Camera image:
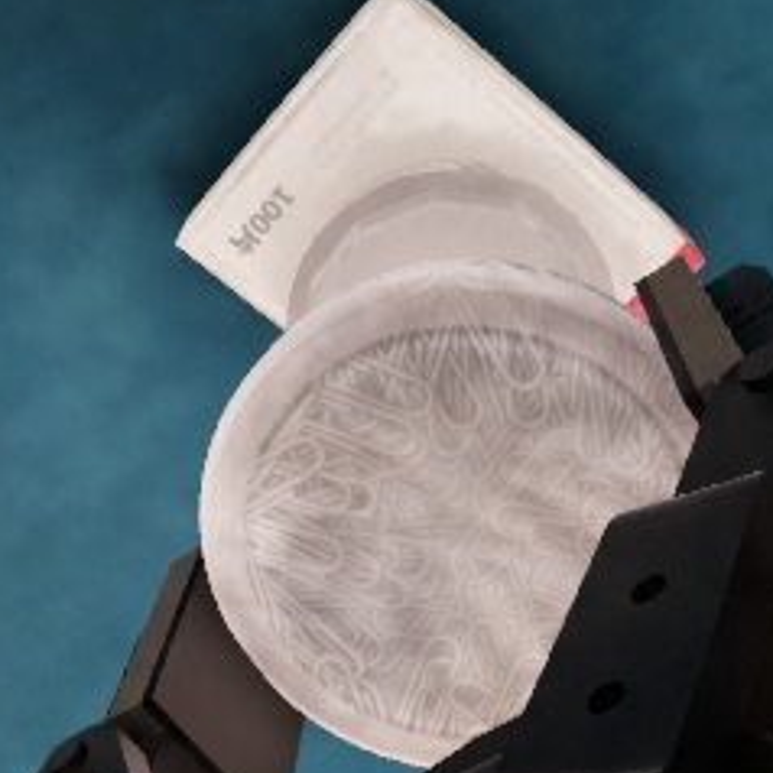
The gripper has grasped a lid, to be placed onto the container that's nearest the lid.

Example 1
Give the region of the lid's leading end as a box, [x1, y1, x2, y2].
[219, 258, 734, 733]
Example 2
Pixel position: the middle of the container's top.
(455, 349)
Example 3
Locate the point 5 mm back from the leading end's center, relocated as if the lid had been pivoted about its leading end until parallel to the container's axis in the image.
(477, 537)
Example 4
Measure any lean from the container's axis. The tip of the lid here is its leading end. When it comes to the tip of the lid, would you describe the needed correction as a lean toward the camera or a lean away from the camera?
Toward
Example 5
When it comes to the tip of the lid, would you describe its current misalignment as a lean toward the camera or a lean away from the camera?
Away
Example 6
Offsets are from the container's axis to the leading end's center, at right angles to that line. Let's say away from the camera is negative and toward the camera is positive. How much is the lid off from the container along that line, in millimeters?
+11.1 mm
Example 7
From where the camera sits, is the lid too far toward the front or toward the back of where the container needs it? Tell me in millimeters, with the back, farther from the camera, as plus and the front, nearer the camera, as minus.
-11.1 mm
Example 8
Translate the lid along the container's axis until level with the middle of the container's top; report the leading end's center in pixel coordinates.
(446, 291)
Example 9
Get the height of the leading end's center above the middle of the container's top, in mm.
75.9 mm
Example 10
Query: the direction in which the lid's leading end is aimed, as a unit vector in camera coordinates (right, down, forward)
[0.05, -0.18, 0.98]
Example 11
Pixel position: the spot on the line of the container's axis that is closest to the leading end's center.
(486, 590)
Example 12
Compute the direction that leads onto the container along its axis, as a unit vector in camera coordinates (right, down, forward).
[-0.07, -0.32, 0.95]
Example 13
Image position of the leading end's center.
(474, 515)
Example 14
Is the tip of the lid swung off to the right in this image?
Yes.
